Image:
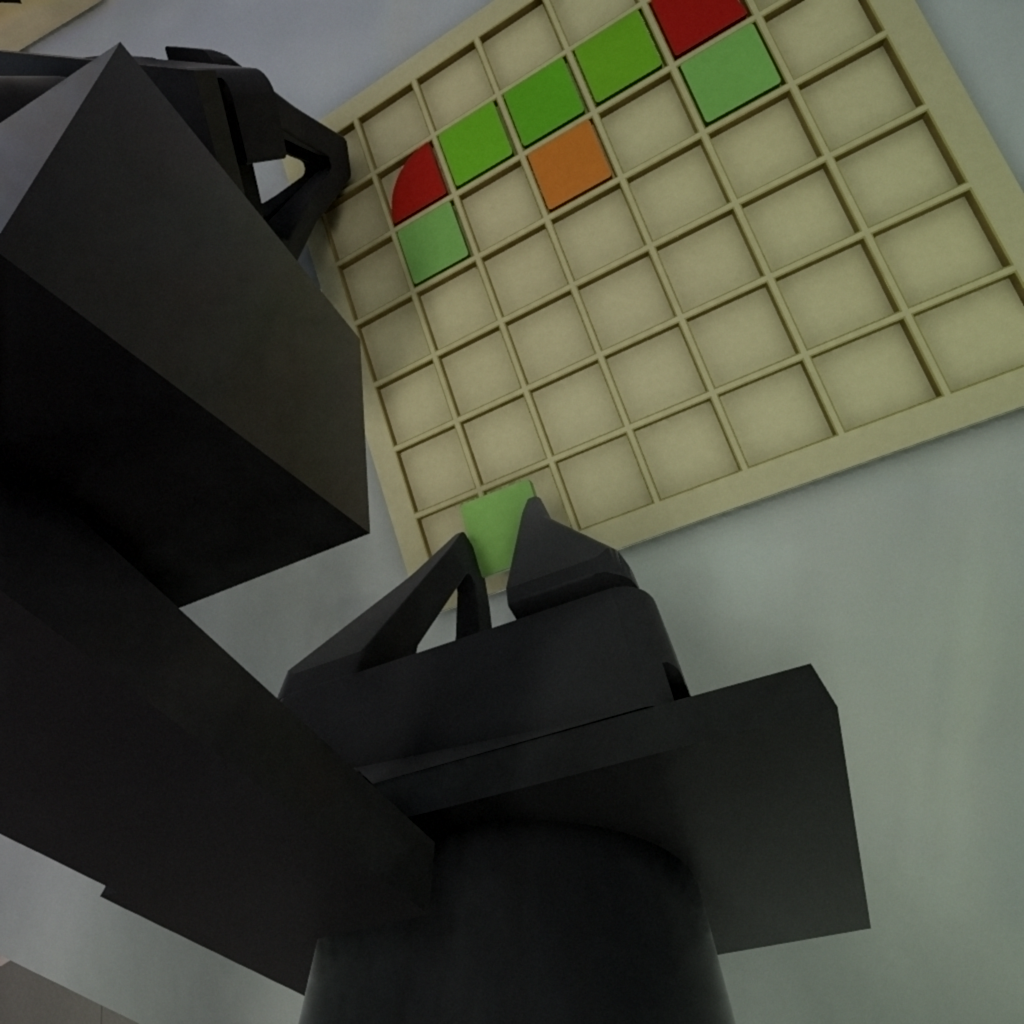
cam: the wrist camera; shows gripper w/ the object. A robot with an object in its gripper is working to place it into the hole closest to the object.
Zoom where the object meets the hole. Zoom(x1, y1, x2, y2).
zoom(440, 420, 640, 620)
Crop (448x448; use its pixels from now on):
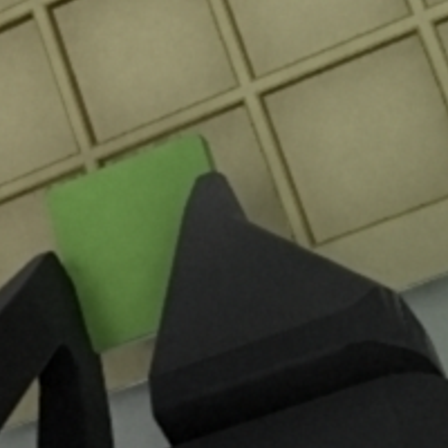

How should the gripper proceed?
Tilt the object's rear end 5 degrees toward the bottom of the picture and 3 degrees nearer to the camera, pivoting on its leading end. Move the object 7.2 mm toward the top of the picture and 1.7 mm further from the camera. Then slide it straight in.
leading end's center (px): (152, 245)
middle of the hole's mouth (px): (194, 204)
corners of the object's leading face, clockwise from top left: (53, 194), (207, 135), (258, 301), (97, 356)
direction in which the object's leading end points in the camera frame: [0.33, 0.15, 0.93]
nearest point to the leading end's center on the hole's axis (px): (148, 194)
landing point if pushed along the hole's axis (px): (197, 249)
